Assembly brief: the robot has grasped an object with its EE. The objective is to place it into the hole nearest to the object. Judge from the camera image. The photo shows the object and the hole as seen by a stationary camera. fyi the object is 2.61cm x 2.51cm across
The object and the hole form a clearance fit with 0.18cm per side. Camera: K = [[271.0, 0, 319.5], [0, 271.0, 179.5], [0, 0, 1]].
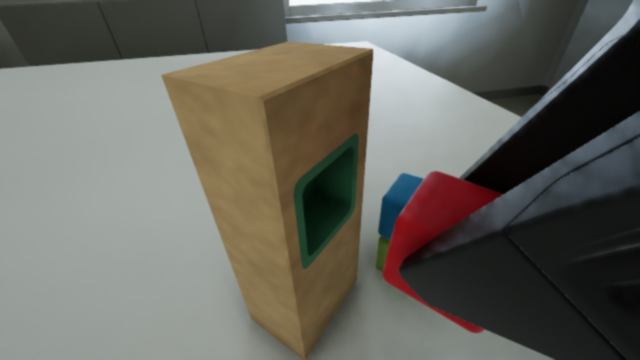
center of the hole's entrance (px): (331, 201)
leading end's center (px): (404, 223)
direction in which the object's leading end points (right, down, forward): [-0.81, -0.37, 0.46]
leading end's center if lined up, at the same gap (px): (403, 230)
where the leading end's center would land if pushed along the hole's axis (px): (330, 194)

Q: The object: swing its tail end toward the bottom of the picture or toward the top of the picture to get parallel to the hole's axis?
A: up

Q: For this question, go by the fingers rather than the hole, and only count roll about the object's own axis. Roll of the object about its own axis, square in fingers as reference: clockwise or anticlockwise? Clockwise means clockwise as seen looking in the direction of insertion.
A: anticlockwise

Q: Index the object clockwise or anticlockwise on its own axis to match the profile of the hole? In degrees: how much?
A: 2° clockwise

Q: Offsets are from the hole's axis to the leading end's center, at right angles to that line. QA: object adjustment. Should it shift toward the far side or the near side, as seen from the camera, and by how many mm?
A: Far side, 2.8 mm

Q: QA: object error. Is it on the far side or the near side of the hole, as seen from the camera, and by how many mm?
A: Near side, 2.8 mm

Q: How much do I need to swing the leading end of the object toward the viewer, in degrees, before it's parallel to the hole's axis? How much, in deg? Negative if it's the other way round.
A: -1
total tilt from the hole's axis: 4°
